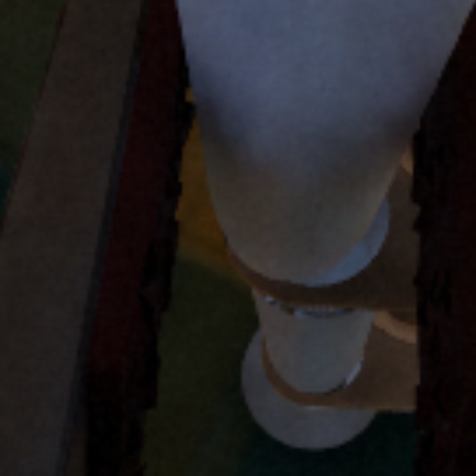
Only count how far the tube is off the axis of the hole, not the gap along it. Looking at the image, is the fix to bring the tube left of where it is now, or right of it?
The fix is to bring it right.

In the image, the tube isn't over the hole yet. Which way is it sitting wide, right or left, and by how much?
Left, 2.6 mm

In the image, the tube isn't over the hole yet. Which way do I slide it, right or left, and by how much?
Right, 2.6 mm
